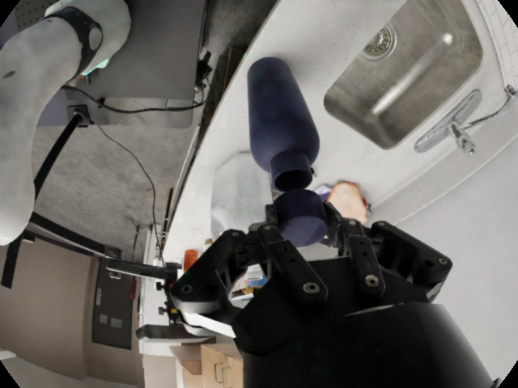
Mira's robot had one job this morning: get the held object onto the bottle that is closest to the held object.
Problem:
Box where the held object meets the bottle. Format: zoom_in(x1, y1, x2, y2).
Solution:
zoom_in(240, 140, 370, 270)
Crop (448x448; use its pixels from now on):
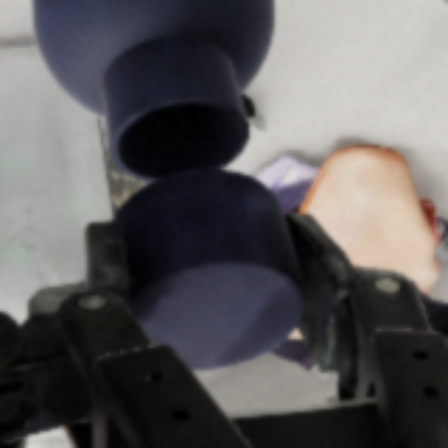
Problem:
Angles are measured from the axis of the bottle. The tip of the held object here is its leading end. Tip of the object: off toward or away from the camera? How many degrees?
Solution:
Away, 12°
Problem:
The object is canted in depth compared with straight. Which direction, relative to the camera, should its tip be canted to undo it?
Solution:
Toward the camera
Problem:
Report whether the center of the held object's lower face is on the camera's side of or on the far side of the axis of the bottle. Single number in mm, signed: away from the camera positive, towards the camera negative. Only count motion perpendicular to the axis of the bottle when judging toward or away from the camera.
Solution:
+1.6
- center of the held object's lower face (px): [196, 230]
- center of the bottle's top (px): [180, 143]
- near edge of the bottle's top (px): [171, 99]
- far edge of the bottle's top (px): [187, 182]
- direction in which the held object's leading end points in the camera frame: [-0.02, -0.71, 0.71]
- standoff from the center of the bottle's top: 24.9 mm
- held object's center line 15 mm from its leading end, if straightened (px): [206, 285]
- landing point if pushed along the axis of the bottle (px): [181, 147]
